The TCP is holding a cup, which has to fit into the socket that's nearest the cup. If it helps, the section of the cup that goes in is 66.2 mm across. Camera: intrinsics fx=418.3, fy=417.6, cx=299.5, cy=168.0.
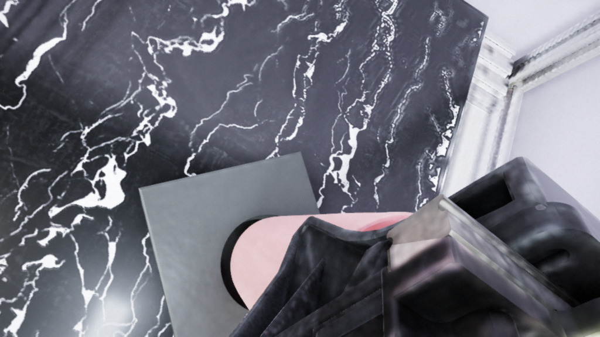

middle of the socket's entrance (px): (269, 262)
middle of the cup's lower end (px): (273, 261)
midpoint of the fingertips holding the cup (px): (330, 224)
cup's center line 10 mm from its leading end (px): (279, 264)
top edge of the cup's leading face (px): (278, 216)
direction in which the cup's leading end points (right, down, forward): [-0.43, 0.01, 0.90]
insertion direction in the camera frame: [-0.32, 0.24, 0.92]
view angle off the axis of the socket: 15°
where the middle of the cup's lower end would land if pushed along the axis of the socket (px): (269, 262)
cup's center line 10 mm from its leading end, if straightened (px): (277, 261)
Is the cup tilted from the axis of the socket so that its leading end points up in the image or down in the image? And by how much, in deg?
up, 13°
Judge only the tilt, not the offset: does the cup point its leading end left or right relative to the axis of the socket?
left
